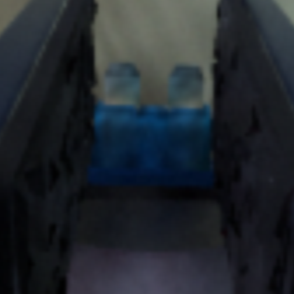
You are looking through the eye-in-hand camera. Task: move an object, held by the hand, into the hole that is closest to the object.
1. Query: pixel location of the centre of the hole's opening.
(152, 187)

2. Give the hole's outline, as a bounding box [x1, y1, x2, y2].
[67, 173, 236, 201]

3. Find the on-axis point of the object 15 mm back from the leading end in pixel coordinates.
(154, 88)

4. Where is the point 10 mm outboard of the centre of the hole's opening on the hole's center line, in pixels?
(154, 124)

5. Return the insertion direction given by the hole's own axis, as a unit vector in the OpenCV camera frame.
[-0.04, 0.99, 0.12]

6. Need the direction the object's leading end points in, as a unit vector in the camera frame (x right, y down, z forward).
[-0.05, 0.93, 0.36]

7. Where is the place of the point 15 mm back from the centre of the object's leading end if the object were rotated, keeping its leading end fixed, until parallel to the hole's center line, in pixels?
(154, 80)

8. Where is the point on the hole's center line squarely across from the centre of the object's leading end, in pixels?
(152, 176)

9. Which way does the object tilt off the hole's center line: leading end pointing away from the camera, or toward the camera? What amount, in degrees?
Away, 14°

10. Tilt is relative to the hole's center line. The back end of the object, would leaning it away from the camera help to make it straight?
Yes

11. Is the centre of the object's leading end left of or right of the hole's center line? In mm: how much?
0 mm
